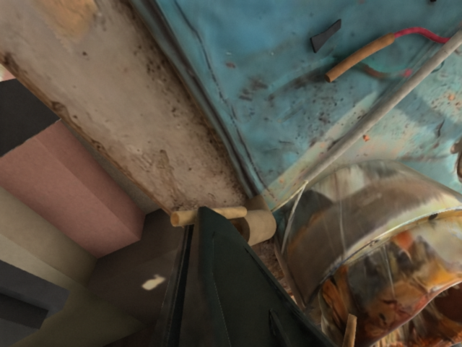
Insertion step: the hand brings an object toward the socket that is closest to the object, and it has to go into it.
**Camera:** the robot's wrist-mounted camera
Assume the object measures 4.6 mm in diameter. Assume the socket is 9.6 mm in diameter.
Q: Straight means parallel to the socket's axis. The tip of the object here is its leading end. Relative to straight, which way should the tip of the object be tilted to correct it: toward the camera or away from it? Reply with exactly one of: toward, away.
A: away
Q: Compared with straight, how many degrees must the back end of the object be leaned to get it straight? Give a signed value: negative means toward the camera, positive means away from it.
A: -5°
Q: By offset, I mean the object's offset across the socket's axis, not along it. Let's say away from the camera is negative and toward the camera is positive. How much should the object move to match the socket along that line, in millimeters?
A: -7.3 mm
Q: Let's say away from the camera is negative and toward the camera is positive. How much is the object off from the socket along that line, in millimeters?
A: +7.3 mm
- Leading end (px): [242, 211]
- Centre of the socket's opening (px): [233, 231]
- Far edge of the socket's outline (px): [225, 232]
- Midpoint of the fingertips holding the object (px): [225, 227]
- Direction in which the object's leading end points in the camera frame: [0.62, 0.08, 0.78]
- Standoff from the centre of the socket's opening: 1.6 mm
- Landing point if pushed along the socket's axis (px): [244, 211]
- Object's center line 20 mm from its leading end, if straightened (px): [214, 214]
